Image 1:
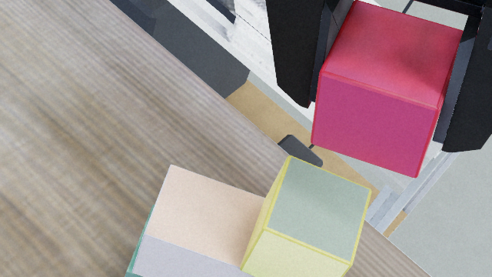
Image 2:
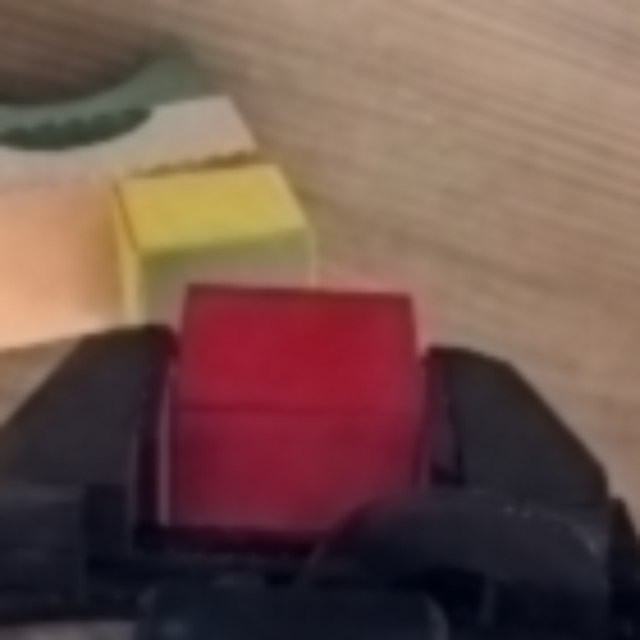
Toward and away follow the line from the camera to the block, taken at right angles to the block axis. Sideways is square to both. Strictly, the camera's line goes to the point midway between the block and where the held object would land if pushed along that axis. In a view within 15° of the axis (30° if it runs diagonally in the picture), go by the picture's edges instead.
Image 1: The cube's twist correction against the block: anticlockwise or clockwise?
The twist correction is anticlockwise.

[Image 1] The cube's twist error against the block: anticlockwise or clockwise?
The twist error is clockwise.

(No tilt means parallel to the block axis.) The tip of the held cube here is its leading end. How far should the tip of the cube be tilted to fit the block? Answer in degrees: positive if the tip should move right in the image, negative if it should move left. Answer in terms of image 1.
-12°

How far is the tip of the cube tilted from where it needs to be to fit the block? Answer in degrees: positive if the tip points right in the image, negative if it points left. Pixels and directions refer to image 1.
+12°

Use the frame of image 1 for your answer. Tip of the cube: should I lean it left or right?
Left.

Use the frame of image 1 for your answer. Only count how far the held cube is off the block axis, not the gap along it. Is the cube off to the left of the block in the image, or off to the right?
It's off to the right.

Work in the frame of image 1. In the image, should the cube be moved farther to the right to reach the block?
No

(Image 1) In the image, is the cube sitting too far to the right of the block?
Yes

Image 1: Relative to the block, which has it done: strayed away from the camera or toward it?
away
